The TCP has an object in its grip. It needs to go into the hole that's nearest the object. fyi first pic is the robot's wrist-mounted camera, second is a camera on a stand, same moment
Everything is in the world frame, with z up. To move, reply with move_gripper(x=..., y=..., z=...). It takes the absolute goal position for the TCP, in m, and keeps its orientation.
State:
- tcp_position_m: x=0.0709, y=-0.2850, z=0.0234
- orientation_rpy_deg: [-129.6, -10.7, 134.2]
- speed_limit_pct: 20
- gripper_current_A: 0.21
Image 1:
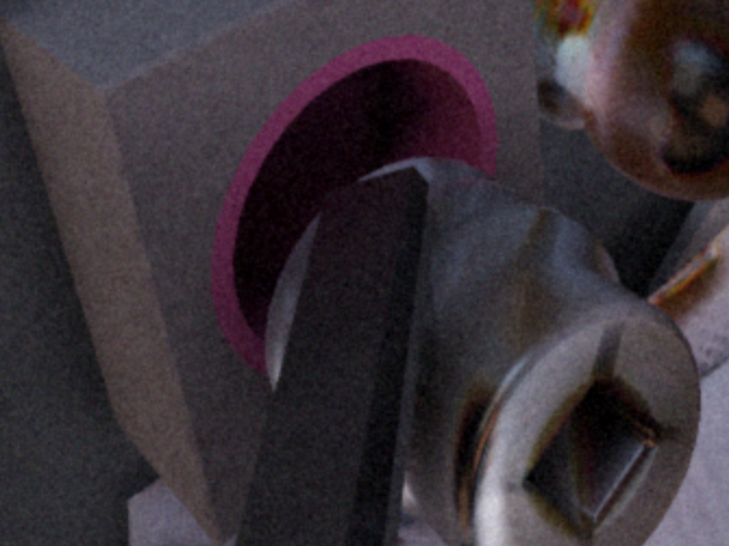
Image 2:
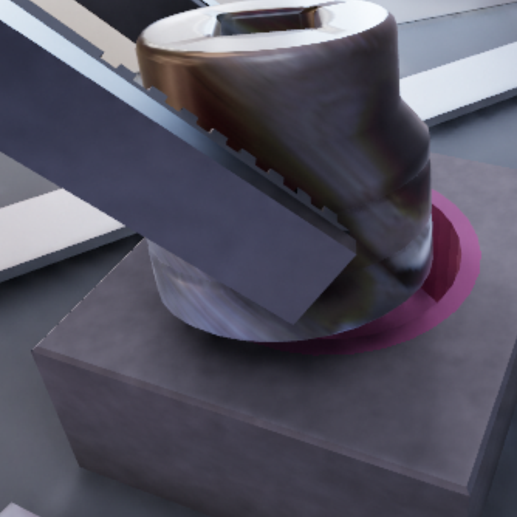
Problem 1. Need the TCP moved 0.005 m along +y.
move_gripper(x=0.0709, y=-0.2800, z=0.0234)

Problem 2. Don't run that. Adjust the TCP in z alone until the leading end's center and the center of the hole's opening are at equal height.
move_gripper(x=0.0709, y=-0.2850, z=0.0179)
